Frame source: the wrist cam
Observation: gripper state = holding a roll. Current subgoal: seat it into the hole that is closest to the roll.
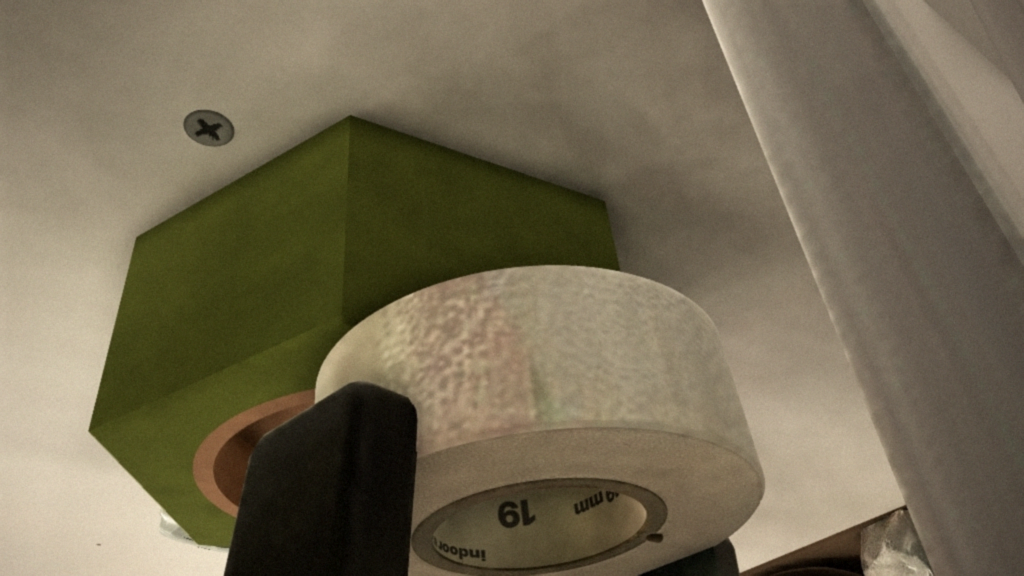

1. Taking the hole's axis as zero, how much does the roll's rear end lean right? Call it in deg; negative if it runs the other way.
+1
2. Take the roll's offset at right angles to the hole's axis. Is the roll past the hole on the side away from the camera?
No
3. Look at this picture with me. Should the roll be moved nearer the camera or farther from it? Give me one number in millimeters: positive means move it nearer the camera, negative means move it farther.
-32.7 mm
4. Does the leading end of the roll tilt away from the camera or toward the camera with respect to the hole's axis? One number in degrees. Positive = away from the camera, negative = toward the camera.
+1
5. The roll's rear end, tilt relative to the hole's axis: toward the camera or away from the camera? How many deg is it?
Toward, 1°
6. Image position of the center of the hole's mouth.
[392, 476]
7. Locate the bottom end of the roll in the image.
[521, 390]
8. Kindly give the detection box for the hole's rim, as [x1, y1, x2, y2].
[213, 391, 560, 537]
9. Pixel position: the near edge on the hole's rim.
[375, 392]
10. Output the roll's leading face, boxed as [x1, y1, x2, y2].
[315, 262, 719, 476]
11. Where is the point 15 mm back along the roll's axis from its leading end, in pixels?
[535, 494]
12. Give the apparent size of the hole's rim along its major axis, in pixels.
347 px
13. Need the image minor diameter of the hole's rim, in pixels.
144 px
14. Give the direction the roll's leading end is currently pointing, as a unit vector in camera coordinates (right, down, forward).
[-0.11, -0.79, 0.60]
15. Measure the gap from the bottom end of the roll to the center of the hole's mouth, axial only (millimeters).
3.4 mm
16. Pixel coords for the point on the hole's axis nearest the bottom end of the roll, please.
[392, 495]
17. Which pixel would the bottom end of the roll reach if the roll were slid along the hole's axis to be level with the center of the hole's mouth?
[519, 368]
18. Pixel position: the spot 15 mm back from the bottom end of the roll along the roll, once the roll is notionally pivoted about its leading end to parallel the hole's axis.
[533, 495]
